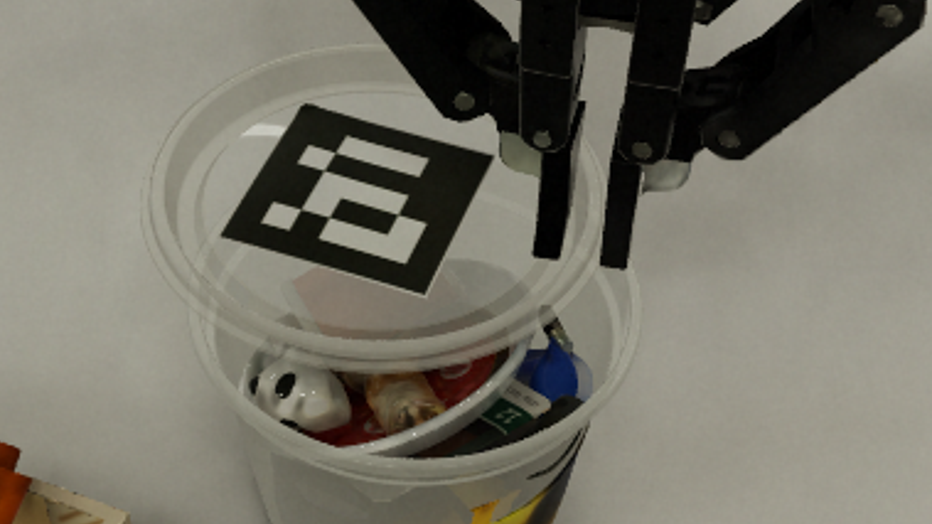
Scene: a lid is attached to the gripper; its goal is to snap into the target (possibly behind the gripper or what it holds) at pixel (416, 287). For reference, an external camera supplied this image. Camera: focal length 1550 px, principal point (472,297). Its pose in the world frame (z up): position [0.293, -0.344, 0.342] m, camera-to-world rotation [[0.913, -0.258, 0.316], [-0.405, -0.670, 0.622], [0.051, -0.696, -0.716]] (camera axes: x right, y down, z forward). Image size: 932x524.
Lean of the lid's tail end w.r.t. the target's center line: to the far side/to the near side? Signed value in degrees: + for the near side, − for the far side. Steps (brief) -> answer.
Bottom at (377,210)
10 mm back along its center line: (378,181)
If it were straight, that would be at (378,181)
The difference has a component of 0.6 px to the near side
At about 2.59 px/mm, that's 0.6 / 2.59 = 0.2 mm
Its tail end leans asin(0.2 / 10) = 1° that way, so its bottom points to the far side
Final answer: 1

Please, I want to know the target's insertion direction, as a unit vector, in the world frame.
[0.00, 0.00, -1.00]

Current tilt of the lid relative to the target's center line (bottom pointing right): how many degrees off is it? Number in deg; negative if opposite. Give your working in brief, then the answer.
Bottom at (377,210)
10 mm back along its center line: (378,181)
If it were straight, that would be at (378,181)
The difference has a component of 0.3 px right
At about 3.9 px/mm, that's 0.3 / 3.9 = 0.1 mm
Its tail end leans asin(0.1 / 10) = 1° that way, so its bottom points left
Final answer: -1

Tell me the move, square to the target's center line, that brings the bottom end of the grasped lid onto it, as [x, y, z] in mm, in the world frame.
[1.4, -23.6, 0.0]

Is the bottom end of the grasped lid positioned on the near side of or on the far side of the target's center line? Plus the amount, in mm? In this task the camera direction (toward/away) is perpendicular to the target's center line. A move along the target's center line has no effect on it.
Far side, 21.2 mm

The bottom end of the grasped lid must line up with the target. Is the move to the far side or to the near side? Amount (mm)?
Near side, 21.2 mm

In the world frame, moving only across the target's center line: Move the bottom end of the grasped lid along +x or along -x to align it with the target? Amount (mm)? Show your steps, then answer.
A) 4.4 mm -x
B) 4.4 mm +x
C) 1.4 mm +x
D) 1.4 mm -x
Move right ≈ 10.5 mm, along [0.92, -0.39, 0.00]
Move to the far side ≈ -21.2 mm, along [0.39, 0.92, 0.00]
x: 10.5 × 0.92 + -21.2 × 0.39 = 1.4 mm
Final answer: C

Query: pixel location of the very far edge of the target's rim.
(418,147)

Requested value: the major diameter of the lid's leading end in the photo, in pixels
399 px

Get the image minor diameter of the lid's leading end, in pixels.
277 px

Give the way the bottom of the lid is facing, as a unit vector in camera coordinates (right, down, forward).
[-0.06, 0.68, 0.73]

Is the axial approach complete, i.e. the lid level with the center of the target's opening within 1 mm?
No

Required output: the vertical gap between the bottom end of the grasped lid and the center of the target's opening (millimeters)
7.1 mm

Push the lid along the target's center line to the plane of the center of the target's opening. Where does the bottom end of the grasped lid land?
(377,229)
